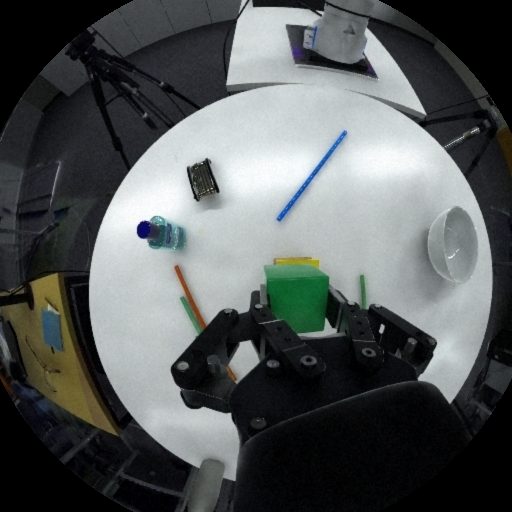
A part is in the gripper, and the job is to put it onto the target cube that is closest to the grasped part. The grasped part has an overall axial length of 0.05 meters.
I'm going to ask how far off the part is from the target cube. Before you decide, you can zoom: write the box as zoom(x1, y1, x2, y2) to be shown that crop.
zoom(230, 220, 360, 350)
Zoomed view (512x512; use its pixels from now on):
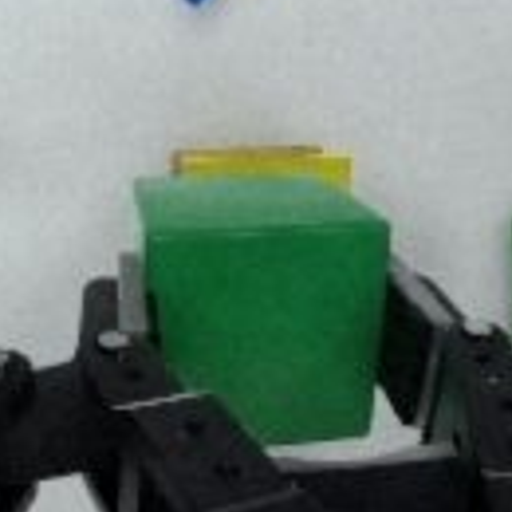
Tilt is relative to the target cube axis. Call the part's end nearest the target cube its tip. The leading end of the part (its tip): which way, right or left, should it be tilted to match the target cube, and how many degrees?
Right, 5°
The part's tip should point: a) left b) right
b
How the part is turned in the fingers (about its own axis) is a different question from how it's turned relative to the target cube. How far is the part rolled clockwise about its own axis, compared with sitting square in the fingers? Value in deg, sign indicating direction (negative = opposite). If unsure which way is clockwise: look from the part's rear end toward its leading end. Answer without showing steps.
-1
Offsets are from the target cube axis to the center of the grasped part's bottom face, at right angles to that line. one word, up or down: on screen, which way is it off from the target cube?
down
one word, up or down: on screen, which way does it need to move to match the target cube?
up
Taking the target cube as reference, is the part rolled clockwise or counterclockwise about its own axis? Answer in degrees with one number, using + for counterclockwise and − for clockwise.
-1
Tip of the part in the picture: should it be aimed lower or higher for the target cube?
lower
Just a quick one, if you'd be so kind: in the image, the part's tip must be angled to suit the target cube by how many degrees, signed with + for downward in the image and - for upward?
+10°
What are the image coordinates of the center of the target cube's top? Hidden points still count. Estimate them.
(272, 241)
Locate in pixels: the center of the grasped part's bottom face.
(226, 265)
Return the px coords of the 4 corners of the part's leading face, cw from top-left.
(131, 175), (320, 170), (310, 345), (132, 355)
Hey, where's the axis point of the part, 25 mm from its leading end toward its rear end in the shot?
(245, 300)
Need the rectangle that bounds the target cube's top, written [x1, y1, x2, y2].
[187, 154, 352, 326]
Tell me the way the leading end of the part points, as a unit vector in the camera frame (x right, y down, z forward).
[-0.02, -0.16, 0.99]
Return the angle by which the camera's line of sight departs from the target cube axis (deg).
11°
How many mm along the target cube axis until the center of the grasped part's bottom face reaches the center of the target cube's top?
Hard to tell from nearly end-on: roughly 8 to 32 mm. A side view would help.
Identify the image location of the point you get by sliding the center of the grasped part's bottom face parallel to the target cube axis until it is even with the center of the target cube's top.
(216, 251)
